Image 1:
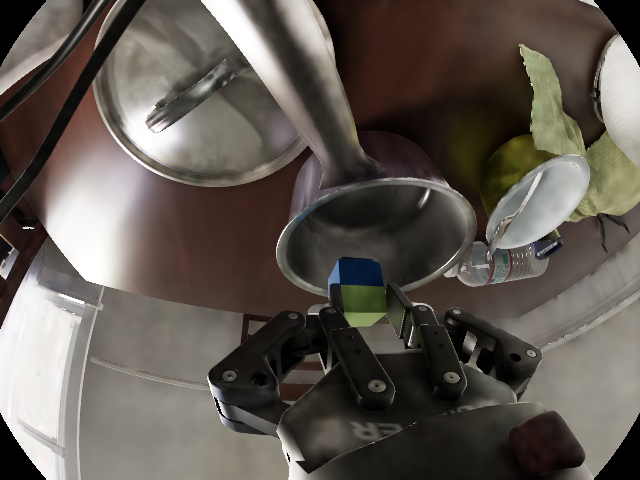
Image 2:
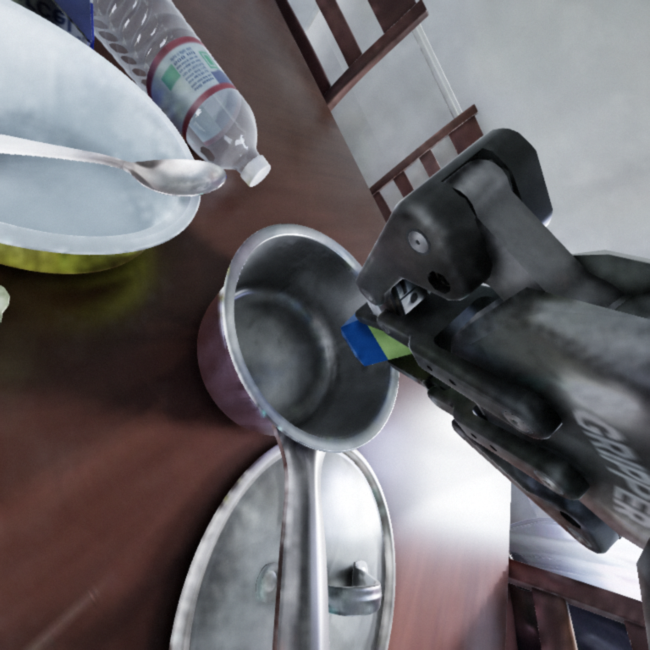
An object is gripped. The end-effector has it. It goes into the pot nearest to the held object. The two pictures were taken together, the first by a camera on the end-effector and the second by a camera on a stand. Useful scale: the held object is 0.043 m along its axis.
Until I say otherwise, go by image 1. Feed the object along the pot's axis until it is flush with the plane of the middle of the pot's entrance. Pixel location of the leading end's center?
(352, 263)
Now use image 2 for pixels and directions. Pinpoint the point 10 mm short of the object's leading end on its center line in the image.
(367, 333)
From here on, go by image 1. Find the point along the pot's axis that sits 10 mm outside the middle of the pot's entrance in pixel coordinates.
(382, 267)
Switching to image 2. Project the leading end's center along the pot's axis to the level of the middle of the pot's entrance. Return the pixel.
(354, 338)
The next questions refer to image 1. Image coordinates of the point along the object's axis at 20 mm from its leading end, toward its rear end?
(354, 290)
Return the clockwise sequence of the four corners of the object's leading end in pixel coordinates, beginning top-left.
(340, 255), (375, 258), (362, 275), (330, 273)
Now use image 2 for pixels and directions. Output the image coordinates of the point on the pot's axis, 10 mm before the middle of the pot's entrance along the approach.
(343, 322)
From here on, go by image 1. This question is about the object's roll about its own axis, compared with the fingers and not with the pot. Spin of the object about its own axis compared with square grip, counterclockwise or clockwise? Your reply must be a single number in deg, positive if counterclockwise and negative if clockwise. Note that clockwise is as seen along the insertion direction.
-10
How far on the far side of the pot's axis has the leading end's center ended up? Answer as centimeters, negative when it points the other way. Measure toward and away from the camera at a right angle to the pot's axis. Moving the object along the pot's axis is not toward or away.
0.45
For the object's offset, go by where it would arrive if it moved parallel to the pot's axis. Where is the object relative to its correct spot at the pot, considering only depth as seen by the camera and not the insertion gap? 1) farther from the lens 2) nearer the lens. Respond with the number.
1
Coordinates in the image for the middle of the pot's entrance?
(379, 256)
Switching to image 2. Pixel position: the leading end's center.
(356, 337)
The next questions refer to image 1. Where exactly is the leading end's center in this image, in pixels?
(352, 266)
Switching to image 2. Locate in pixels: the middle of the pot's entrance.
(332, 326)
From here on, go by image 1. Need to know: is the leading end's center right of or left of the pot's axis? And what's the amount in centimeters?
2.19 cm left
